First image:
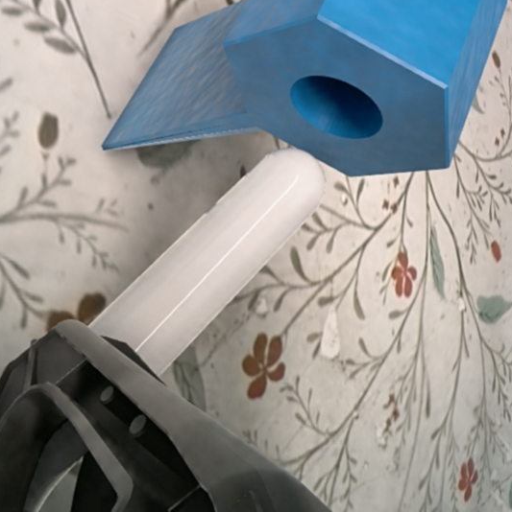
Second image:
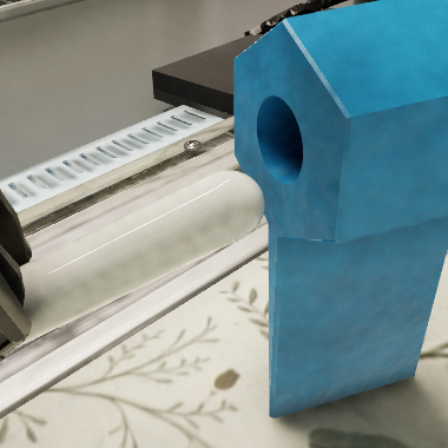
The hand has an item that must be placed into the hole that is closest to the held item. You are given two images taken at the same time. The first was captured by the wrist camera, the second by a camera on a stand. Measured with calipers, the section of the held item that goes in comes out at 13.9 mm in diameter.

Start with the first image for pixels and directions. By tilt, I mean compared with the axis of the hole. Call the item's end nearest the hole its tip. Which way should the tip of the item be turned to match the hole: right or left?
Left

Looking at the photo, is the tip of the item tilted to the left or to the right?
To the right.

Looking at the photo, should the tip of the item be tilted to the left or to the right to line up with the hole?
To the left.

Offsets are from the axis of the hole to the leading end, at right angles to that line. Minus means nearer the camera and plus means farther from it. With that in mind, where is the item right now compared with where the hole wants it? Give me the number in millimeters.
+8.4 mm

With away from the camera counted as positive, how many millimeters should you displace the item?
-8.4 mm

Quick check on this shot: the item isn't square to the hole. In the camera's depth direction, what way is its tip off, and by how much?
Toward the camera, 12°

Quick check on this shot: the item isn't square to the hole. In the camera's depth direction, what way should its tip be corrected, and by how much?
Away from the camera, 12°
